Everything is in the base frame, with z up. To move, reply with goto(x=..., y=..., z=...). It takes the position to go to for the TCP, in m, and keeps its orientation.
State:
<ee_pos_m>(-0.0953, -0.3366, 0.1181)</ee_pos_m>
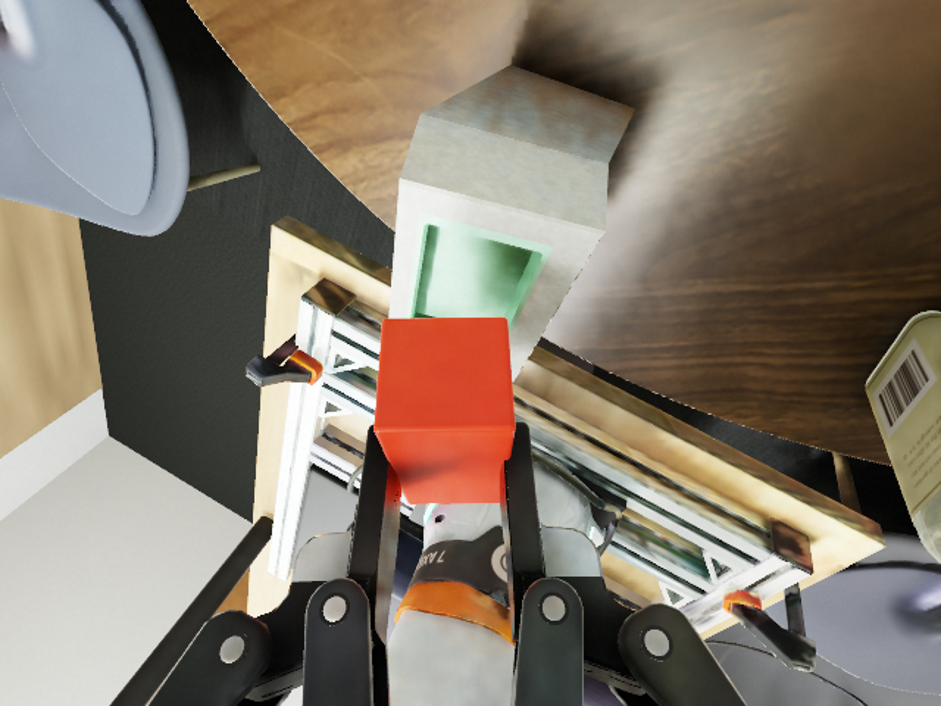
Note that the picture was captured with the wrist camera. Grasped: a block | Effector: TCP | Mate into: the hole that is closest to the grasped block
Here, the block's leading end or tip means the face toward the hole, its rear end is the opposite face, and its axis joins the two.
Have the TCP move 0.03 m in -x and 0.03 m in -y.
goto(x=-0.1253, y=-0.3666, z=0.1181)
